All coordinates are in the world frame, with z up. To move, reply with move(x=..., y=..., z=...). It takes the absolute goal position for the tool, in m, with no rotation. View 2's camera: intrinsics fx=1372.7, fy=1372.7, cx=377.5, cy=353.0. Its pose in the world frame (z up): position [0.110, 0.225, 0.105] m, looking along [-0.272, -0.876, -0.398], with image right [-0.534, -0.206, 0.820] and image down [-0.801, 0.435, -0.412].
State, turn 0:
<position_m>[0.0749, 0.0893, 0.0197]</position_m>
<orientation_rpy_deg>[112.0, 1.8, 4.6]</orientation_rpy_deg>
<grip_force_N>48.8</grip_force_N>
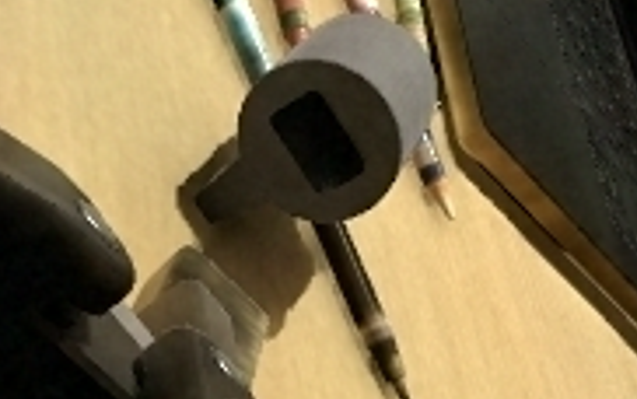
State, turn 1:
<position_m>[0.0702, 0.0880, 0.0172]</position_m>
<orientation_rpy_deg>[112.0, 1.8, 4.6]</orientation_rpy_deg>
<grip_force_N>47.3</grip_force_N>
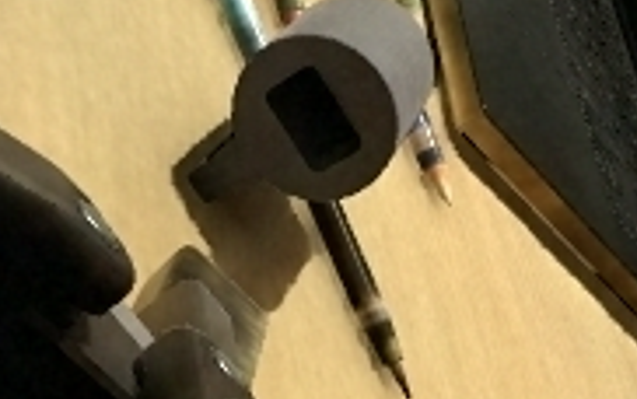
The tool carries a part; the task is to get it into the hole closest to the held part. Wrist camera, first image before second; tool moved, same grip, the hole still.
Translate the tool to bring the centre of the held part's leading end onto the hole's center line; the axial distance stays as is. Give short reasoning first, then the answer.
Now at [0.0702, 0.0880, 0.0172]
Move by [0.0063, 0.0000, 0.0003]
x: 0.0702 + 0.0063 = 0.0765
y: 0.0880 + 0.0000 = 0.0880
z: 0.0172 + 0.0003 = 0.0175
Answer: move(x=0.0765, y=0.0880, z=0.0175)
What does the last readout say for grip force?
47.3 N
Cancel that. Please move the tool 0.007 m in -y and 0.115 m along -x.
move(x=-0.0448, y=0.0810, z=0.0172)
